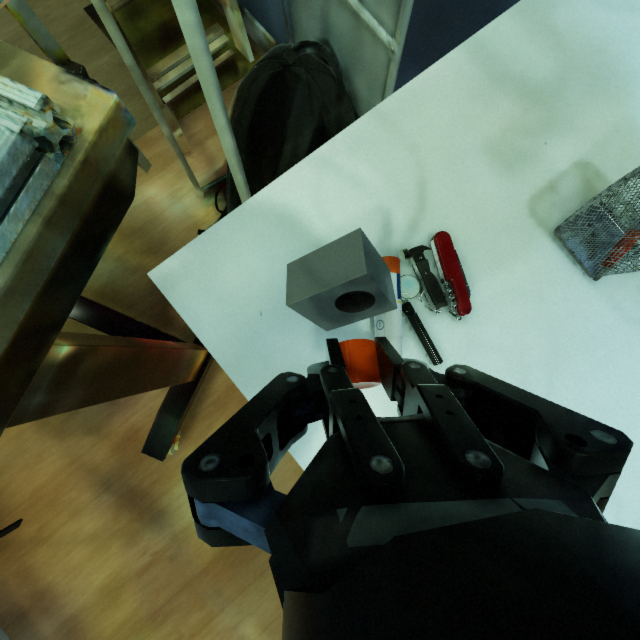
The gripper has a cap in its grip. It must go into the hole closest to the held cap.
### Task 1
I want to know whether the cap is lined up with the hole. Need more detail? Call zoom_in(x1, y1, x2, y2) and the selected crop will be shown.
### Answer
zoom_in(250, 240, 410, 400)
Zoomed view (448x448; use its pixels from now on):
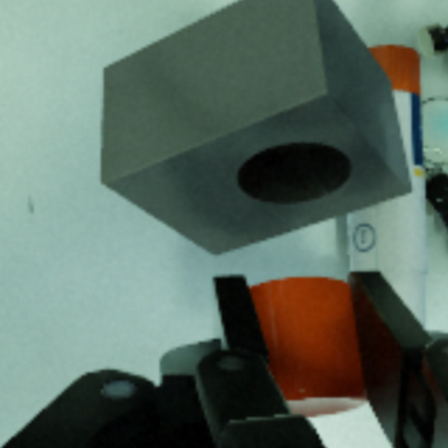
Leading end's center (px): (292, 296)
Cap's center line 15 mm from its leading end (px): (300, 361)
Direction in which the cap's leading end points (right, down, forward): [-0.06, -0.92, 0.40]
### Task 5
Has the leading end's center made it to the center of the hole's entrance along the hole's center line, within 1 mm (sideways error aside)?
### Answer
No
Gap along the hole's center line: 32.1 mm
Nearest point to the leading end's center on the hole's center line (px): (307, 295)
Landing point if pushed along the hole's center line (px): (279, 175)
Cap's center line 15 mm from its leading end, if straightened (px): (299, 360)
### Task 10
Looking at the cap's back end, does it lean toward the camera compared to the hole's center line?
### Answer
No
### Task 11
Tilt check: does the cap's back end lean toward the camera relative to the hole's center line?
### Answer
No
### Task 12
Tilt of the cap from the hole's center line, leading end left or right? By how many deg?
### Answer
Left, 1°
